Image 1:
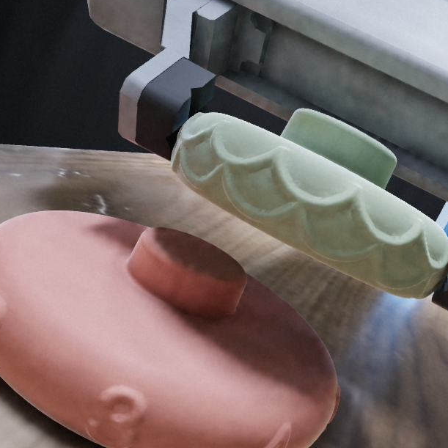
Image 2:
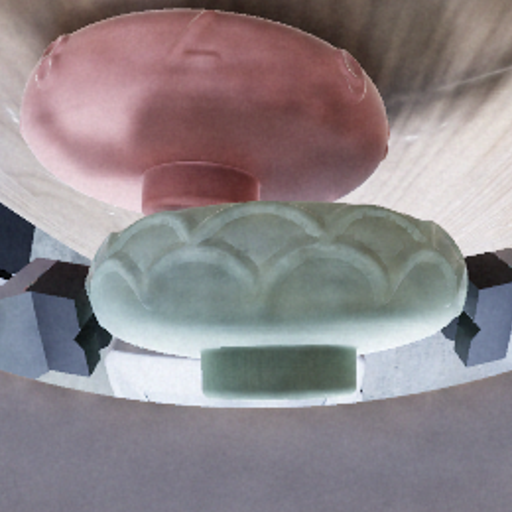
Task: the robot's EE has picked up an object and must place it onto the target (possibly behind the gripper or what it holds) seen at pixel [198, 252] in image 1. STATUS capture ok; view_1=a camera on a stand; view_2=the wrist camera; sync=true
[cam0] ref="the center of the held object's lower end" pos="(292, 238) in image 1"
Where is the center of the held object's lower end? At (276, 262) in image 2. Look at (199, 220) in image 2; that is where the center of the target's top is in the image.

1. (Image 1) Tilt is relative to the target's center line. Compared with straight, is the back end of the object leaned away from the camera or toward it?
Away from the camera
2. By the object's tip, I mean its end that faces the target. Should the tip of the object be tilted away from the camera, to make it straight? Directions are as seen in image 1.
Yes
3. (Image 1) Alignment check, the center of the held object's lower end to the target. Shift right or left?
left
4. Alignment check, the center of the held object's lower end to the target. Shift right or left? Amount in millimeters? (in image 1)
left, 17.8 mm
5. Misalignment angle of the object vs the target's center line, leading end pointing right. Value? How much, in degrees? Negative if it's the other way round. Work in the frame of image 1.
-0.9
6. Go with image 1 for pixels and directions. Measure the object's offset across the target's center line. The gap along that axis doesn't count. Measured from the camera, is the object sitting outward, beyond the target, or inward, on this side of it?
Outward
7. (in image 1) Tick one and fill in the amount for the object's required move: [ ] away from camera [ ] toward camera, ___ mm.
Toward camera, 6.4 mm
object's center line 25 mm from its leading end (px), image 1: (343, 140)
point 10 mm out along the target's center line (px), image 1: (216, 212)
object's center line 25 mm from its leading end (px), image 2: (279, 391)
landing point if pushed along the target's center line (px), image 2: (274, 208)
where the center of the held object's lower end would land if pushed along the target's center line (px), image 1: (271, 279)
